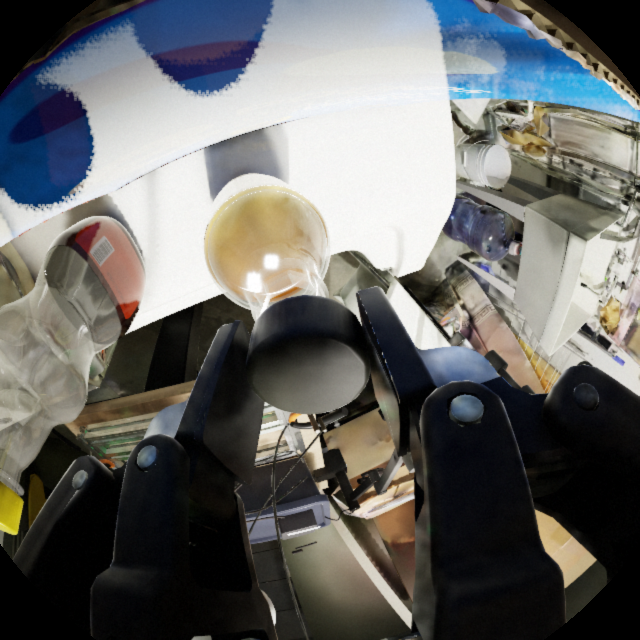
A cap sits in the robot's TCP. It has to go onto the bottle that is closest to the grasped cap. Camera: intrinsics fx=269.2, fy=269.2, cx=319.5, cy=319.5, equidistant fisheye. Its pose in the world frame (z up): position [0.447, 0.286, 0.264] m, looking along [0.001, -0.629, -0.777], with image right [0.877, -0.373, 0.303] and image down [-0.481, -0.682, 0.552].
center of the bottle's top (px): (295, 316)
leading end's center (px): (307, 343)
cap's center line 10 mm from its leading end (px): (308, 370)
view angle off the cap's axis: 41°
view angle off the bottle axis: 36°
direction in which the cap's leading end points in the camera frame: [-0.04, -0.58, 0.81]
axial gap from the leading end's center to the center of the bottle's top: 17 mm
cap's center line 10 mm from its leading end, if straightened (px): (319, 369)
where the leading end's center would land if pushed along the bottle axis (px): (293, 309)
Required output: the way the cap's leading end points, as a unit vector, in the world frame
[0.24, -0.10, -0.97]
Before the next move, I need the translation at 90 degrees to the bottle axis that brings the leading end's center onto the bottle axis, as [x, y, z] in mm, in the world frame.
[-0.6, -2.8, 0.0]
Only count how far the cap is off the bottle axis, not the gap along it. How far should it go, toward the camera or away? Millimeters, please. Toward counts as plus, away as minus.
-3 mm
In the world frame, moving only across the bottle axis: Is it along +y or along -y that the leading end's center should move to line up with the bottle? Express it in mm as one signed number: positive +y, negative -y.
-3
